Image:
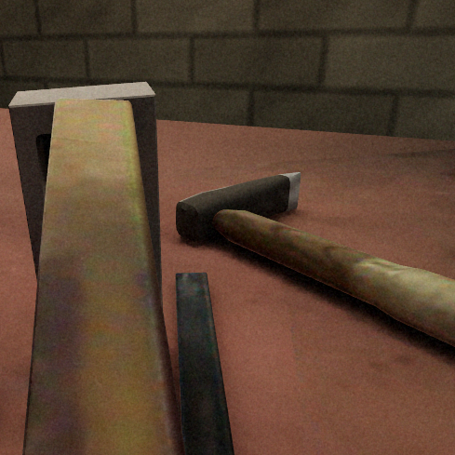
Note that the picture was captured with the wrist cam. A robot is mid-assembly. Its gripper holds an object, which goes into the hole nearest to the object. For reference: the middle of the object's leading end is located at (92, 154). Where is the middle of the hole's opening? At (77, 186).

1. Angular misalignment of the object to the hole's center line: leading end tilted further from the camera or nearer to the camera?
nearer
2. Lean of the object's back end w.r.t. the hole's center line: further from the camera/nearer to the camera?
further
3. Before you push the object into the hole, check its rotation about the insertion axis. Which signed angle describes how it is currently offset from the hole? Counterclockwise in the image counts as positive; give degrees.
-6.1°
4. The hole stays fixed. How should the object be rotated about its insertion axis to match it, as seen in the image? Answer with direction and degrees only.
counterclockwise 6.1 degrees
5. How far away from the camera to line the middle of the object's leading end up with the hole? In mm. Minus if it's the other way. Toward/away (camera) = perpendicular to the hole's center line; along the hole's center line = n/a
17.3
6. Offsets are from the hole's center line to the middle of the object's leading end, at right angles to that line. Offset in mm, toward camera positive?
17.3 mm
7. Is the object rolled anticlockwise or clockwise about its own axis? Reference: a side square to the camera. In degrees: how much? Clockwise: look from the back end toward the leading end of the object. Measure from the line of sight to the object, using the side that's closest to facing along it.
clockwise, 2.3 degrees
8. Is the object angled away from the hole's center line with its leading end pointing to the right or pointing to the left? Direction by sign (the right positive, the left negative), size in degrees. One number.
0.6
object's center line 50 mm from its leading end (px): (94, 238)
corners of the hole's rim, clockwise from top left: (34, 134), (107, 128), (115, 232), (49, 238)
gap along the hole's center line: 19.4 mm
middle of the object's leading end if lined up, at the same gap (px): (76, 202)
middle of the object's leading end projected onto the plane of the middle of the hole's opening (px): (91, 141)
